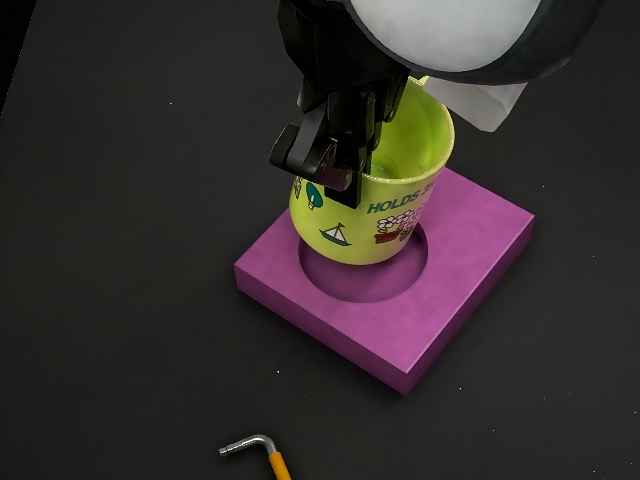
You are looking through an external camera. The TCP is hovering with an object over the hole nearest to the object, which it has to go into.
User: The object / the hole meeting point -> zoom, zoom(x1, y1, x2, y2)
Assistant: zoom(180, 60, 490, 370)
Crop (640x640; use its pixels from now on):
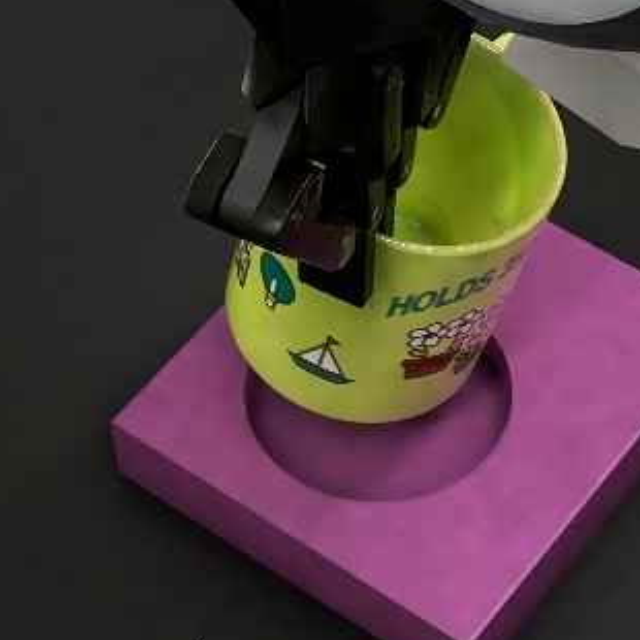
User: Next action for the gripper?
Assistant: Tilt the object's top 12° left and 4° to the far side, pivoting on its leading end. Move the object 7.4 mm right and 22.6 mm to the near side. Then push it straight in.
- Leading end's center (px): [354, 312]
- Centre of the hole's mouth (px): [378, 388]
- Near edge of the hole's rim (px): [379, 502]
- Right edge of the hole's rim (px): [513, 387]
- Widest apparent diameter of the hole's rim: 268 px
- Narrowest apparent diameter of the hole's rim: 218 px
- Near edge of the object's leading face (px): [353, 424]
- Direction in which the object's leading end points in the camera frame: [-0.18, 0.52, 0.83]
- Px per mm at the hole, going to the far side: 2.6
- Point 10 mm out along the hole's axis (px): [378, 370]
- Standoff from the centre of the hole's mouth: 10.3 mm
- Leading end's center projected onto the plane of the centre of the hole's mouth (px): [354, 332]
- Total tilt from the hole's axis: 13°
